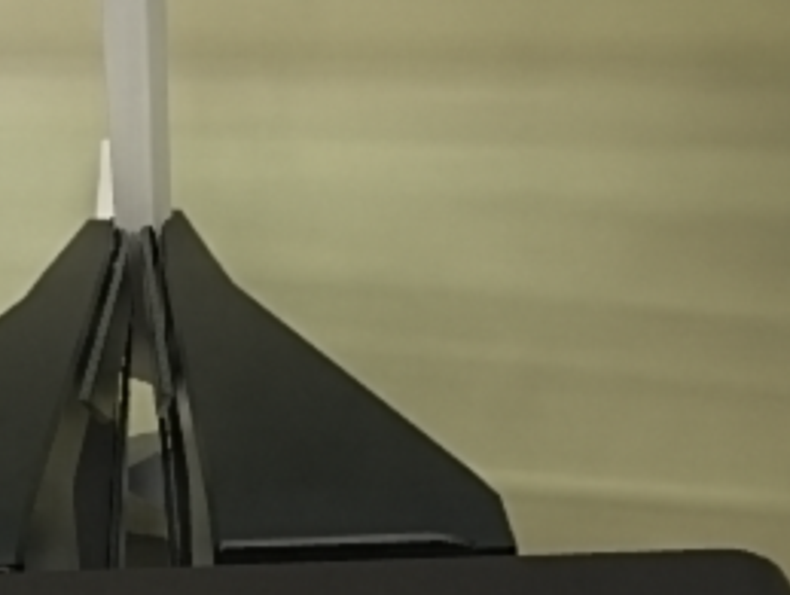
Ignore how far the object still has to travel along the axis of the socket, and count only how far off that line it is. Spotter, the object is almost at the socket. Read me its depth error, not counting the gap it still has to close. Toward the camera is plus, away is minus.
-10.8 mm
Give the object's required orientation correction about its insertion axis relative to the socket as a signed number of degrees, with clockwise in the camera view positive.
19°
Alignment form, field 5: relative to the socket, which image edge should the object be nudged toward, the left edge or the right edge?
Right edge
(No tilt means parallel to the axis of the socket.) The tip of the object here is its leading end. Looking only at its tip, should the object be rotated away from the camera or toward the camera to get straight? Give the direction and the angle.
Toward the camera, 13°
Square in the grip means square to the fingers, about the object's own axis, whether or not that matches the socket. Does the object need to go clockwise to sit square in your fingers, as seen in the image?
No
